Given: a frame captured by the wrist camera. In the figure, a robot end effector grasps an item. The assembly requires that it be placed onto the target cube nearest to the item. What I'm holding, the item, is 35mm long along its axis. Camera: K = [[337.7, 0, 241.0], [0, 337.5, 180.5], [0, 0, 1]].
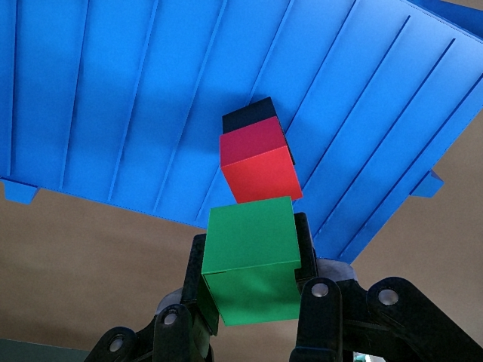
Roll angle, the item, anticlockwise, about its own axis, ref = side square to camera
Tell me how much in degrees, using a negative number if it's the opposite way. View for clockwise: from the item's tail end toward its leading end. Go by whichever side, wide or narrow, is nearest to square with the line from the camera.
9.8
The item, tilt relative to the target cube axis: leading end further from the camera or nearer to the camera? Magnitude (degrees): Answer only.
nearer, 0.8 deg
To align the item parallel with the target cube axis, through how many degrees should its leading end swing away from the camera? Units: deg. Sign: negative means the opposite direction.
0.8
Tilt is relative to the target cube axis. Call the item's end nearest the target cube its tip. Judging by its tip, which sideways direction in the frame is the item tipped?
Right
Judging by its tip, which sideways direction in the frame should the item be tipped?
Left
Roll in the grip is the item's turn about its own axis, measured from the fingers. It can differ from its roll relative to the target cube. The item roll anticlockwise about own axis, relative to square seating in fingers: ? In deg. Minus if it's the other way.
-6.7
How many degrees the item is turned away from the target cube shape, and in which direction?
7.1° clockwise
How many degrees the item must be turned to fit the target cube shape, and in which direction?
7.1° counterclockwise
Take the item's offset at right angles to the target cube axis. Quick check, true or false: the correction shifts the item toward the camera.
True
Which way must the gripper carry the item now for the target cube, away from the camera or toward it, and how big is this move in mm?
Toward the camera, 3.2 mm.
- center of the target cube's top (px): (263, 183)
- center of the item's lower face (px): (257, 230)
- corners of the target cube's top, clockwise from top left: (219, 167), (287, 144), (303, 197), (243, 216)
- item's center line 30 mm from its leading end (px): (258, 285)
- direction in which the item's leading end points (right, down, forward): [0.02, -0.60, 0.80]
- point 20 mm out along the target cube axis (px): (268, 207)
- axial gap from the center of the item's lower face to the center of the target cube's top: 30.7 mm
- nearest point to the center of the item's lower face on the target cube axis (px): (271, 222)
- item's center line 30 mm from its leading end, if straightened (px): (265, 283)
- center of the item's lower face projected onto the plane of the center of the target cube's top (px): (251, 190)
